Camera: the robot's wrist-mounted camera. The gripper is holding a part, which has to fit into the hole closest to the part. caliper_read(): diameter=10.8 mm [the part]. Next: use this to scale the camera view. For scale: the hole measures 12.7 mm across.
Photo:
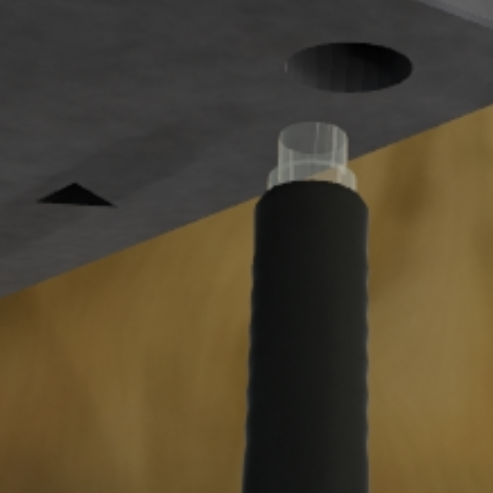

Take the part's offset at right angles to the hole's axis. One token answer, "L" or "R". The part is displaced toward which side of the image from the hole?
L
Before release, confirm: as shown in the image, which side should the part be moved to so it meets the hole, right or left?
Right
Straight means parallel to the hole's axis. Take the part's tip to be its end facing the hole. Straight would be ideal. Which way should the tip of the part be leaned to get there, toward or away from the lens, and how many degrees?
Toward the lens, 8°
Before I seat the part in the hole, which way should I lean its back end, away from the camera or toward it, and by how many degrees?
Away from the camera, by 8 degrees.
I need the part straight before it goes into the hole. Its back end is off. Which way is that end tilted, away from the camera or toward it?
Toward the camera.
